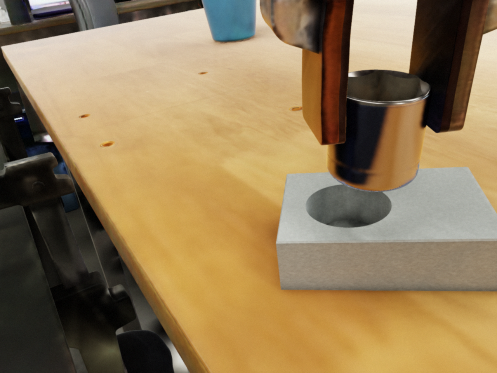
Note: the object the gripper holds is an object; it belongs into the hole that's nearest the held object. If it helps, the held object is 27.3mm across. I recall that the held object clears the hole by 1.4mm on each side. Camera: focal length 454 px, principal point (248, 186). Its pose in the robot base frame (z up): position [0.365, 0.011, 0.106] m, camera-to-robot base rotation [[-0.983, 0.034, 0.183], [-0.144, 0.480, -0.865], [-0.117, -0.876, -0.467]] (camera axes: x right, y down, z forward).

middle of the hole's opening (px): (347, 204)
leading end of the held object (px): (370, 171)
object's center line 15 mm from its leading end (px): (375, 126)
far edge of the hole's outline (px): (348, 184)
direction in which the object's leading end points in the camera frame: [0.05, 0.85, 0.53]
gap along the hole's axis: 20.2 mm
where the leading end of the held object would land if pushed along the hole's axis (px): (370, 226)
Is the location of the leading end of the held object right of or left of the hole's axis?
right
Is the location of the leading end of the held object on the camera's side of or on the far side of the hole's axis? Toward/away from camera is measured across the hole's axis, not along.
camera's side
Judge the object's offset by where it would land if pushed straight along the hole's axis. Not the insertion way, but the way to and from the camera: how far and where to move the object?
13.9 mm farther from the camera
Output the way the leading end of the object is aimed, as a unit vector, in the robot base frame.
[0.08, -0.06, -1.00]
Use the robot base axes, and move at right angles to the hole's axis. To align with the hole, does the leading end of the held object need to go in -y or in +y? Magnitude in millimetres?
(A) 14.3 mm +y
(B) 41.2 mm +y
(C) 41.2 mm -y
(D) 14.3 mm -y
D
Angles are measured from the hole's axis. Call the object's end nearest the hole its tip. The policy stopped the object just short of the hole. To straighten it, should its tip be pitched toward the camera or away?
Its tip should be pitched toward the camera.
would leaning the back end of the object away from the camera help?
yes
